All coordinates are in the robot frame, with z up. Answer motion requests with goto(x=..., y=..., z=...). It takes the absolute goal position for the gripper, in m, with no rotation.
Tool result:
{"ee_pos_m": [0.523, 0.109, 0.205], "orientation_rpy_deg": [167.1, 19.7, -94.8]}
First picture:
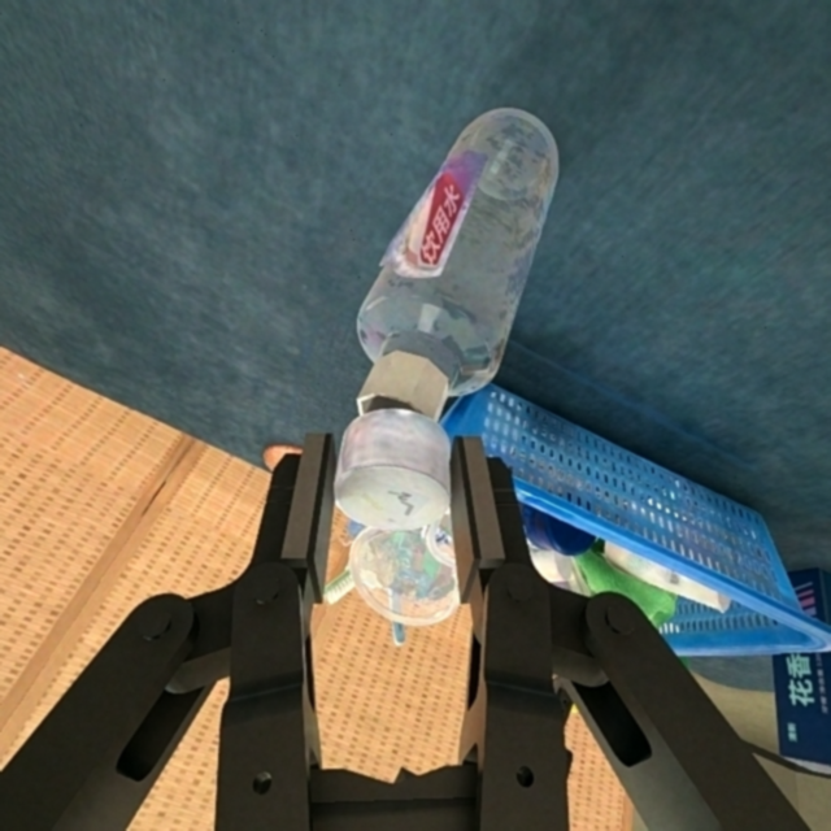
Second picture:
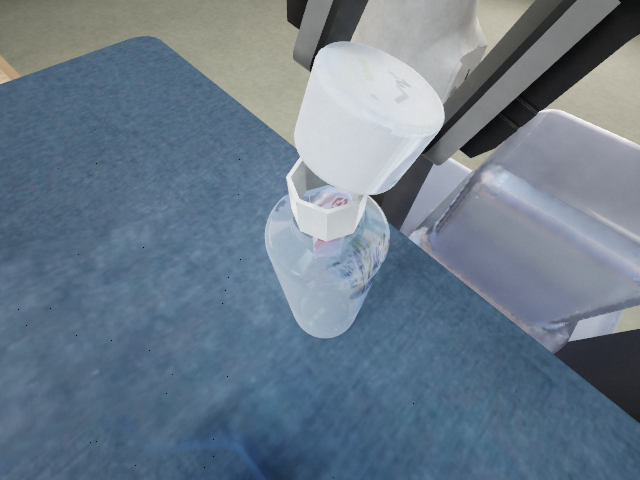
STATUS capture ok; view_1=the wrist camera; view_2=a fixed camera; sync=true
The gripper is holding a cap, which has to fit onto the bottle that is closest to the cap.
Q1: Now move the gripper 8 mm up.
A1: goto(x=0.523, y=0.109, z=0.213)
